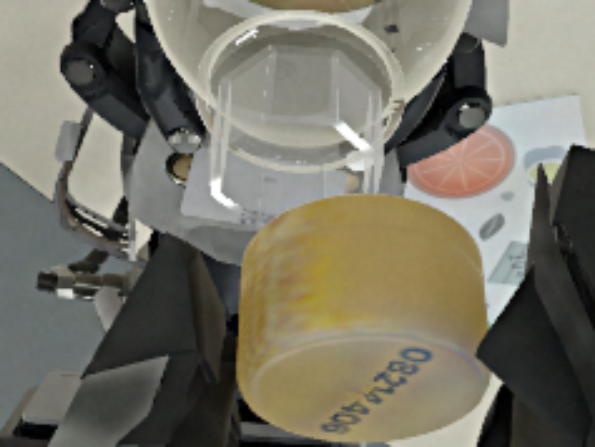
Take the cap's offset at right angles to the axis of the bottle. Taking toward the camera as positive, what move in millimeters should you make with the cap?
1.1 mm
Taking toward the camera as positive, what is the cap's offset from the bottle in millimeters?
-1.1 mm
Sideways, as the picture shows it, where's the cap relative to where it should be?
Too far right
